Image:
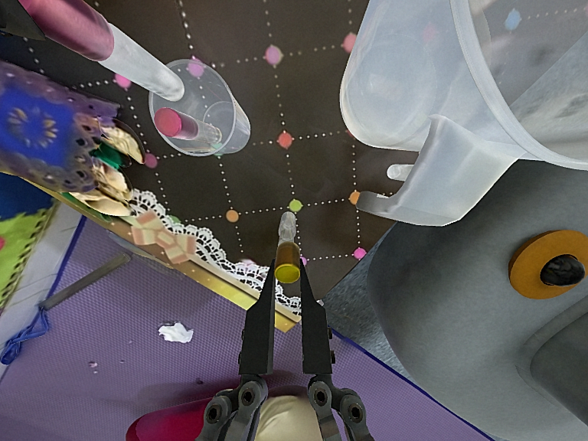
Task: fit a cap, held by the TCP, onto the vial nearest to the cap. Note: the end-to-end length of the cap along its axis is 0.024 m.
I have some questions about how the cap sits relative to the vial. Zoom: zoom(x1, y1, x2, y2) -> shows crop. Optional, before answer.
zoom(240, 190, 340, 290)
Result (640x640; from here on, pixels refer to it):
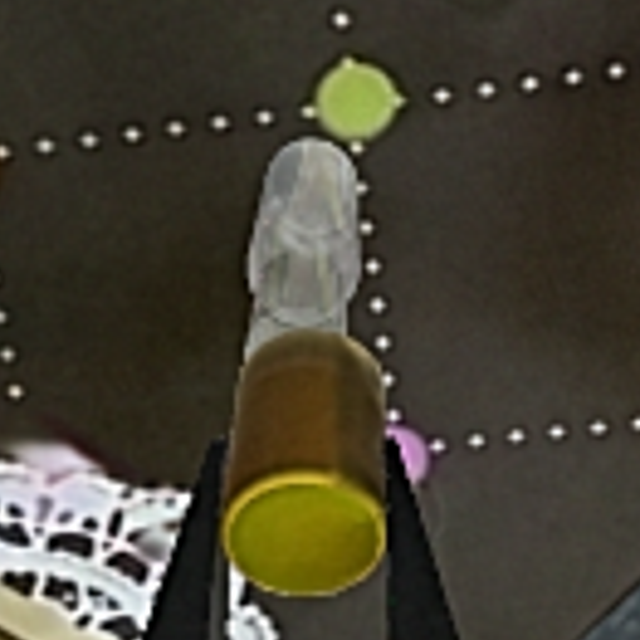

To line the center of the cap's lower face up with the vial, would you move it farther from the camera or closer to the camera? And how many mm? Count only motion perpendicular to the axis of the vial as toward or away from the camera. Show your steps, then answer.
Leading end at [311, 388], vial at [296, 353]
Gap along the axis ≈ 10.3 mm
Pushed straight on, it lands at [312, 350]
Its miss has a component of 3.4 px closer to the camera
Scale that way ≈ 7.42 px/mm
Offset = 3.4 / 7.42 = 0.5 mm
So: 0.5 mm farther

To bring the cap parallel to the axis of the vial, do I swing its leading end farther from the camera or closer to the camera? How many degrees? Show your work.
If it were straight, the cap would be seen about 27° from end-on
It's seen about 38° from end-on
Its tail end leans 38 - 27 = 11° farther from the camera, so its leading end points closer to the camera
So: 11 degrees farther

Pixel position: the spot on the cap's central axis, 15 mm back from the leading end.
[307, 479]

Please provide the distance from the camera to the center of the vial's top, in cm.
14.9 cm

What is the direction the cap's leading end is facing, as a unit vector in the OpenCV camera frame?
[0.00, -0.49, 0.87]

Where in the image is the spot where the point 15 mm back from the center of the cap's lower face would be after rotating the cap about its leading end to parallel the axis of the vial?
[308, 454]
